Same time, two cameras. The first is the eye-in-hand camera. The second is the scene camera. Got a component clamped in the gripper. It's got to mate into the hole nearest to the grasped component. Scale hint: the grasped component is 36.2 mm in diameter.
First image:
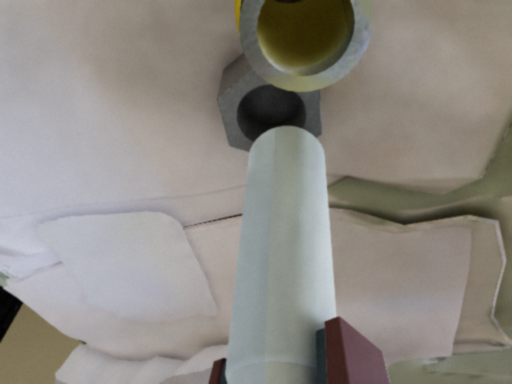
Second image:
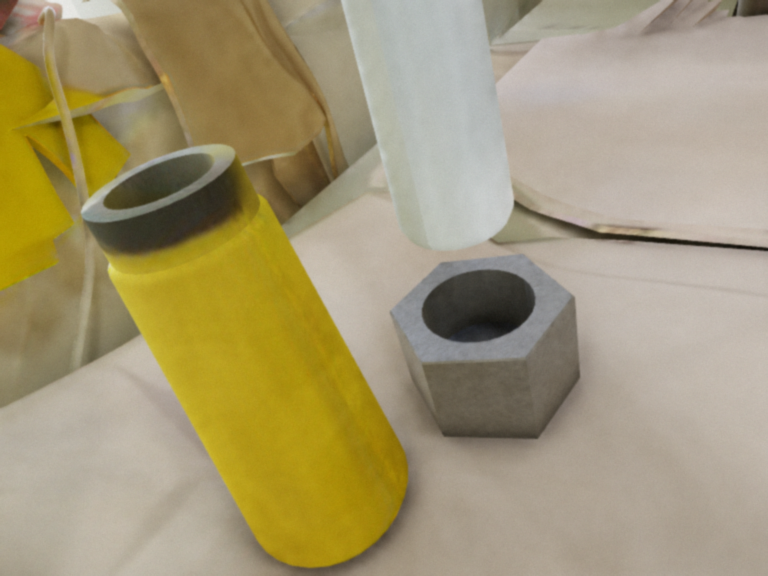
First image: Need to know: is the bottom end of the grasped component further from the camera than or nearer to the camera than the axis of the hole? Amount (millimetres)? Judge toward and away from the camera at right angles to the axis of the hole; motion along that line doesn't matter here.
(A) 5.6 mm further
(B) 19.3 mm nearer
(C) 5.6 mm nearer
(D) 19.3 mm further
A

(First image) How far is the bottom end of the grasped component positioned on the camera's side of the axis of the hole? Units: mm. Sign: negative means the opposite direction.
-5.6

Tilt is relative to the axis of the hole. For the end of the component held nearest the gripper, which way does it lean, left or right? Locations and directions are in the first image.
left

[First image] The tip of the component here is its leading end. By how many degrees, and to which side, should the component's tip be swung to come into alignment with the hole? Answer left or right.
2.5 degrees, left

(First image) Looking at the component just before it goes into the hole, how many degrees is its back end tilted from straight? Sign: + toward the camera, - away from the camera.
+2.6°

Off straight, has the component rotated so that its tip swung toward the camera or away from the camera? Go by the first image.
Away from the camera

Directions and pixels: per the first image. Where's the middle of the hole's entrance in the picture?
(271, 117)

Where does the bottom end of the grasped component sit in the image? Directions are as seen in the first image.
(286, 155)

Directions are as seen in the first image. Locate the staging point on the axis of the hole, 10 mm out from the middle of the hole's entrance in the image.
(271, 127)

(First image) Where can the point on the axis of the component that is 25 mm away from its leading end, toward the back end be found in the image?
(285, 187)

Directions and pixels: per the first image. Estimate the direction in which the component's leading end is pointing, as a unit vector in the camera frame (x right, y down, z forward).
[0.08, -0.63, 0.77]

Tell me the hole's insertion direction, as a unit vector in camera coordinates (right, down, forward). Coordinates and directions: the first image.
[0.03, -0.67, 0.74]

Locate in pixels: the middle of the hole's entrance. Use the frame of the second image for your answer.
(476, 303)

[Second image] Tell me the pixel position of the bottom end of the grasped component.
(456, 218)

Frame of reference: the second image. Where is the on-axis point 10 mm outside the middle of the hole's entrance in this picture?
(472, 279)

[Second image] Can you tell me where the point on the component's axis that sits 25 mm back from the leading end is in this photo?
(441, 146)

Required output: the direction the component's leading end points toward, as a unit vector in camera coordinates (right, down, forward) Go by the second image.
[0.26, 0.74, 0.62]

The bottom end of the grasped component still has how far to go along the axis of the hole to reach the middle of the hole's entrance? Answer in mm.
28.0 mm

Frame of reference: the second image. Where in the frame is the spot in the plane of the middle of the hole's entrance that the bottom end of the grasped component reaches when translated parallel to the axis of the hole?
(470, 287)

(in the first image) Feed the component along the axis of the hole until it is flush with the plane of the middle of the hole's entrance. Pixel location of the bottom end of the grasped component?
(284, 125)
